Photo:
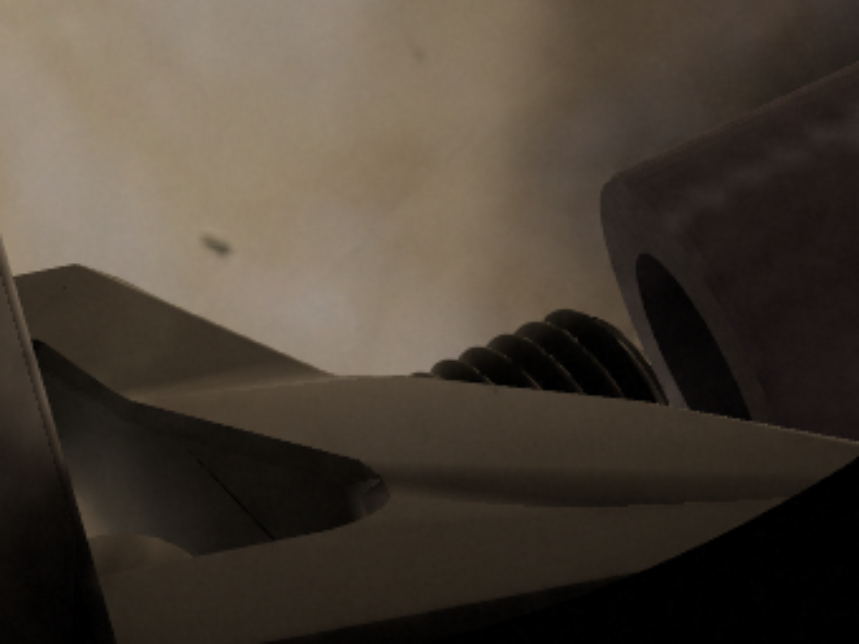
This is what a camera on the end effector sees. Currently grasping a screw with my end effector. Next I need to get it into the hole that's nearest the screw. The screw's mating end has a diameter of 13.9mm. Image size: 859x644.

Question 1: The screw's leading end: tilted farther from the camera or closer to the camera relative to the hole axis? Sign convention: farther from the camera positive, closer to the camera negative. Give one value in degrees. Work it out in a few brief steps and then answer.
If it were straight, the screw would be seen about 81° from end-on
It's seen about 66° from end-on
Its tail end leans 81 - 66 = 15° closer to the camera, so its leading end points farther from the camera
Final answer: 15
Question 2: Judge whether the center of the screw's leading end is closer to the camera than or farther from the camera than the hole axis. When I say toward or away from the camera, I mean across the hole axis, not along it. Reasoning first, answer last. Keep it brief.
Leading end at (626, 399), hole at (698, 370)
Gap along the axis ≈ 6.9 mm
Pushed straight in, it lands at (730, 352)
Its miss has a component of 37.1 px closer to the camera
Scale that way ≈ 3.45 px/mm
Offset = 37.1 / 3.45 = 10.8 mm
Final answer: Closer
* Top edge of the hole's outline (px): (639, 254)
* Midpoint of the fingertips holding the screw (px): (78, 553)
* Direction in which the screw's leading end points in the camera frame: [0.91, -0.38, 0.15]
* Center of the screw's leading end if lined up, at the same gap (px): (602, 413)
